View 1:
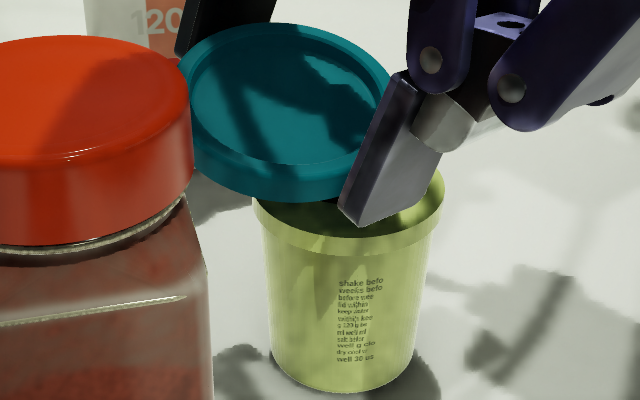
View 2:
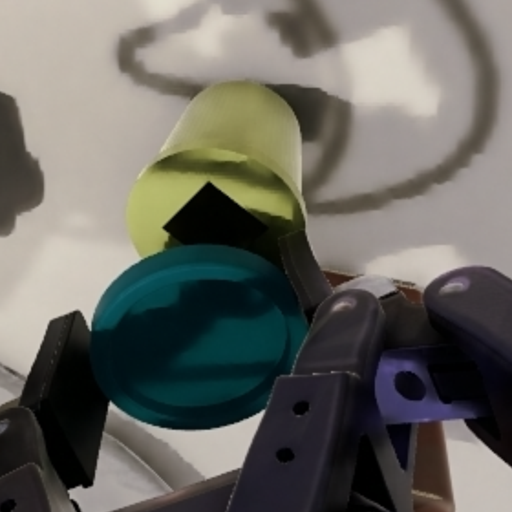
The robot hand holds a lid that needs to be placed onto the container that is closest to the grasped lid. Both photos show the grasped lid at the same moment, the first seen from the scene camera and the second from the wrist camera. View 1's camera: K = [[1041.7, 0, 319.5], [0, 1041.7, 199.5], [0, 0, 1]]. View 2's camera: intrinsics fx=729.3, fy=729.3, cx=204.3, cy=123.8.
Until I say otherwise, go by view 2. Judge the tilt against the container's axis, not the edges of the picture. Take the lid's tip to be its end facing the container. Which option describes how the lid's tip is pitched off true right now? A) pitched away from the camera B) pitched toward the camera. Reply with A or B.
A
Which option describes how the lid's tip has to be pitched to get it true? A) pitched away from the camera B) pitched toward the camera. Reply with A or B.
B
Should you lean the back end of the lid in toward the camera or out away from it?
away
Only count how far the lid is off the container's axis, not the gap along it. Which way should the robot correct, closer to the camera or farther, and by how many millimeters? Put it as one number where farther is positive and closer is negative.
-15.8 mm
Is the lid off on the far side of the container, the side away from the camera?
Yes
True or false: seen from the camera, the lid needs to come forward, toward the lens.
True
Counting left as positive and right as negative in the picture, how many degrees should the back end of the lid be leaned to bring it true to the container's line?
15°
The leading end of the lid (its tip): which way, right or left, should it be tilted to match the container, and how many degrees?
Right, 15°
